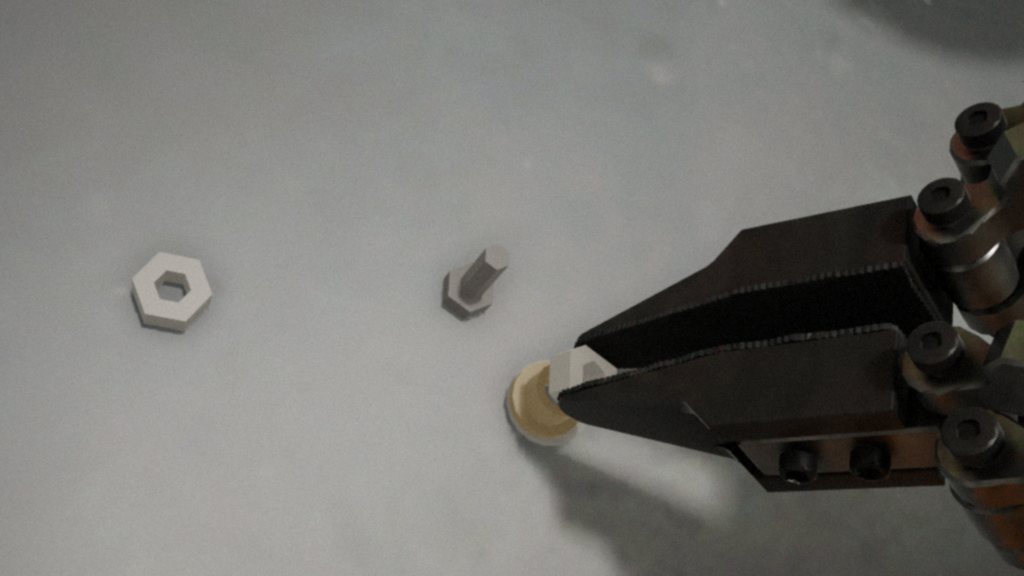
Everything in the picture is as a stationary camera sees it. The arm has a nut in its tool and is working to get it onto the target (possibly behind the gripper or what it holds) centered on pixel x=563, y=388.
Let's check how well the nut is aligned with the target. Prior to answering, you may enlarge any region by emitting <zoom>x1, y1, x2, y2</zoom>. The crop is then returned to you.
<zoom>520, 340, 630, 450</zoom>
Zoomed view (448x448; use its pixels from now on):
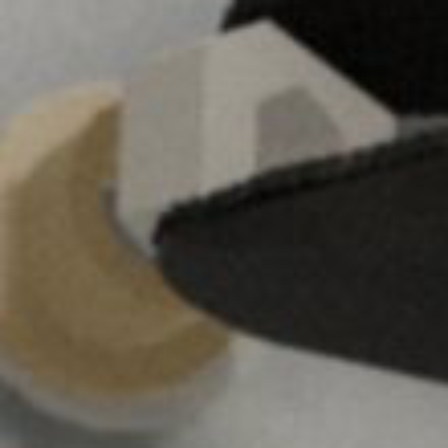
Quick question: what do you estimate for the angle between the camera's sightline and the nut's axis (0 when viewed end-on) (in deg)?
46.9
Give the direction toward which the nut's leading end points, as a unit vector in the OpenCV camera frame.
[-0.66, 0.26, 0.70]
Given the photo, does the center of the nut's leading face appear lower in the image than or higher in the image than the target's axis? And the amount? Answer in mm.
0.3 mm lower
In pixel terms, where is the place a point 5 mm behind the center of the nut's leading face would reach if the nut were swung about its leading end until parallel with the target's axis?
(262, 143)
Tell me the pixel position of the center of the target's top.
(175, 197)
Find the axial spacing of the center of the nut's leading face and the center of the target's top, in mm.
4.8
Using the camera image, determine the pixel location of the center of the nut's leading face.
(216, 175)
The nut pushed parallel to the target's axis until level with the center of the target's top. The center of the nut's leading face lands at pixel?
(173, 205)
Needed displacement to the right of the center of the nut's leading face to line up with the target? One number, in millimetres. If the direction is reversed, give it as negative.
0.1
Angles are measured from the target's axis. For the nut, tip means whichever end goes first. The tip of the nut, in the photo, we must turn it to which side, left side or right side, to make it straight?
right
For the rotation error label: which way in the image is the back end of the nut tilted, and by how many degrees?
Right, 21.8°
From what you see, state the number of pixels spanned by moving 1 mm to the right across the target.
21.4
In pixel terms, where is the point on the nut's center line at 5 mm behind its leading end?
(300, 151)
